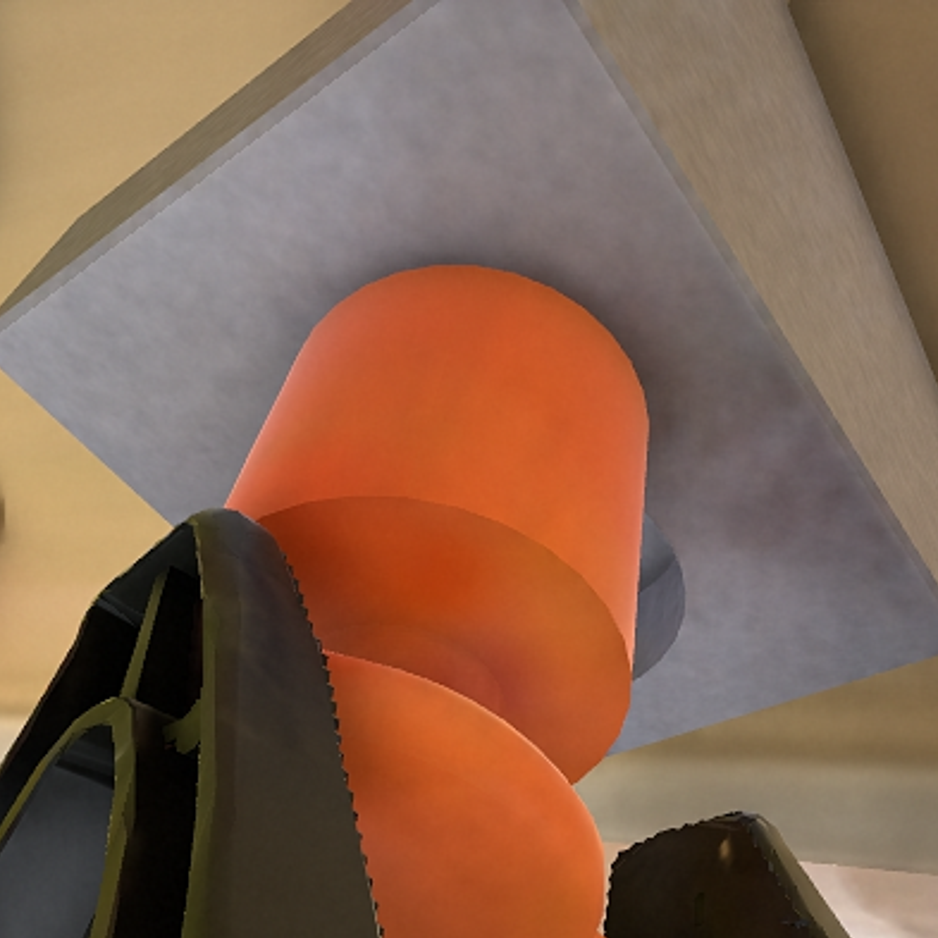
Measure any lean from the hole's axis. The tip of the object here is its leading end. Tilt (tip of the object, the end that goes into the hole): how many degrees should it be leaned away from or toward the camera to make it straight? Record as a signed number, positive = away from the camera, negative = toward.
-4°
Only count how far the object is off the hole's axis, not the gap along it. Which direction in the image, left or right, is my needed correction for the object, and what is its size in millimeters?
Right, 7.7 mm
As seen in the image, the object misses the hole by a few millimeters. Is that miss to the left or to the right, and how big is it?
To the left, 7.7 mm
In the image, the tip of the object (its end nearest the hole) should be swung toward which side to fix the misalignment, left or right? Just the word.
right
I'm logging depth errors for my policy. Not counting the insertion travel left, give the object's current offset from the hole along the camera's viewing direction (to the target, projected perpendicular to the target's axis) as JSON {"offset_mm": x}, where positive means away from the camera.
{"offset_mm": -21.5}
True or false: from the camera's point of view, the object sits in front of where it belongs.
True
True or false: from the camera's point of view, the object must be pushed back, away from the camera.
True
